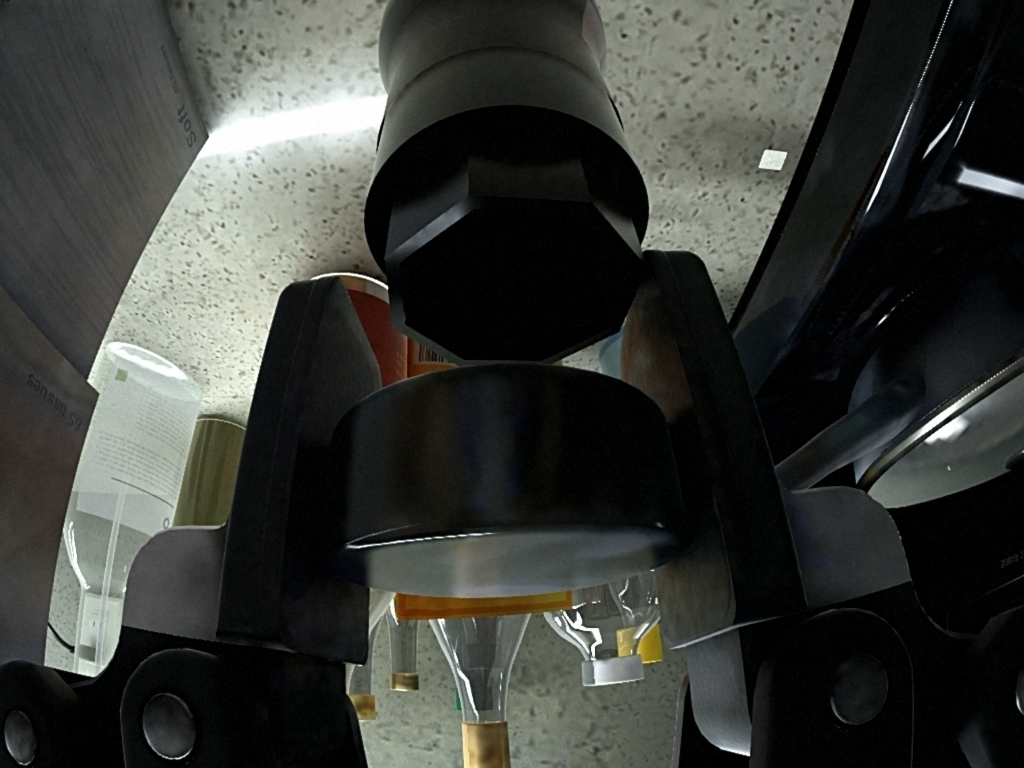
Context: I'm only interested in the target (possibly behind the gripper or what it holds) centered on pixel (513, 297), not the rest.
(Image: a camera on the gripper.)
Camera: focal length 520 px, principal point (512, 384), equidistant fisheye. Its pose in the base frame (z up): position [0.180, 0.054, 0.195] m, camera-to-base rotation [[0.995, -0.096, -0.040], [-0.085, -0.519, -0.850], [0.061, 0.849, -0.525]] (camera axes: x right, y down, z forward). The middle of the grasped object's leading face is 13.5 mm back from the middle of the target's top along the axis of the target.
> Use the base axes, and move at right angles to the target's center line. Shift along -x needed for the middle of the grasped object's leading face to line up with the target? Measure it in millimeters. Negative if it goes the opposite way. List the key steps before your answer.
Move right ≈ 2.3 mm, along [1.00, -0.06, 0.00]
Move farther from the camera ≈ -6.6 mm, along [-0.06, -1.00, 0.00]
x: 2.3 × 1.0 + -6.6 × -0.06 = 2.7 mm
=> -2.7

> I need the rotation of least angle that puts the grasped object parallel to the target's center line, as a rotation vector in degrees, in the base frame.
[-1, 0, 0]

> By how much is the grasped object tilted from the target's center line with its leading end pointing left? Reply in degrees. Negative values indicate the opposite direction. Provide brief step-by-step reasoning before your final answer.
Leading end at (500, 449)
10 mm back along its center line: (505, 549)
If it were straight, that would be at (505, 548)
The difference has a component of 0.2 px left
At about 11.08 px/mm, that's 0.2 / 11.08 = 0.0 mm
Its rear end leans asin(0.0 / 10) = 0° that way
=> 0

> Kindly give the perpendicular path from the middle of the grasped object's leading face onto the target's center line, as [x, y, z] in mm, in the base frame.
[2.7, 6.5, 0.0]

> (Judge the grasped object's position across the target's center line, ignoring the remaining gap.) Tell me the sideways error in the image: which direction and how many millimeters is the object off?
Left, 2.3 mm

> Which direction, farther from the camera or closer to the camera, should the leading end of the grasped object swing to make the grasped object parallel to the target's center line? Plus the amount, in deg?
Farther, 1°

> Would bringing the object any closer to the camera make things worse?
No

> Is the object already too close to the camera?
No
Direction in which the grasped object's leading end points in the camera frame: [-0.06, -0.86, 0.51]
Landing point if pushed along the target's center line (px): (494, 337)
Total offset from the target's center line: 7.0 mm
